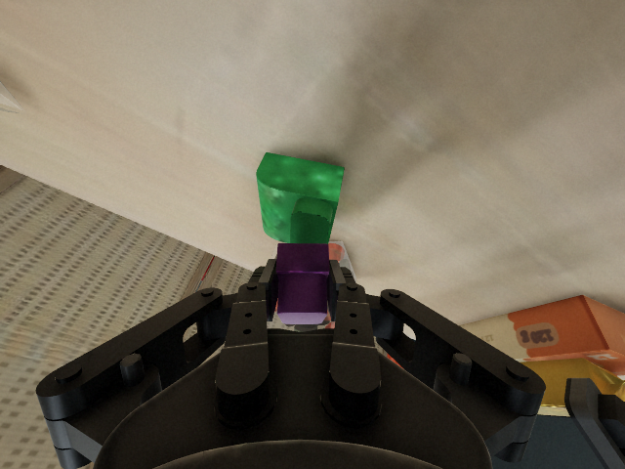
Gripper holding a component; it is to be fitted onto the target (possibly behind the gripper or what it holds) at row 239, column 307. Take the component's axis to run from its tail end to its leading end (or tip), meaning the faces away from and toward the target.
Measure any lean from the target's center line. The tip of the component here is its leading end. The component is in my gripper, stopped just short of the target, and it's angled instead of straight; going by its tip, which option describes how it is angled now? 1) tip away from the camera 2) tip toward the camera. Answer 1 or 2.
2
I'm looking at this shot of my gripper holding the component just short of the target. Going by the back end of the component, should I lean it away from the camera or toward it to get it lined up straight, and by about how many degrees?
Toward the camera, 10°
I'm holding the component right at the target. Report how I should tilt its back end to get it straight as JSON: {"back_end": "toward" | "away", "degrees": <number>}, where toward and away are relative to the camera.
{"back_end": "toward", "degrees": 10}
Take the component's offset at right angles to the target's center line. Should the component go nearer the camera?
Yes
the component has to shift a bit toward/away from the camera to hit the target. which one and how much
toward, 2.6 mm
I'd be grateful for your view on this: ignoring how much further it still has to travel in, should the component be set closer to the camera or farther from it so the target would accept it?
closer
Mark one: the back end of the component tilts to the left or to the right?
right
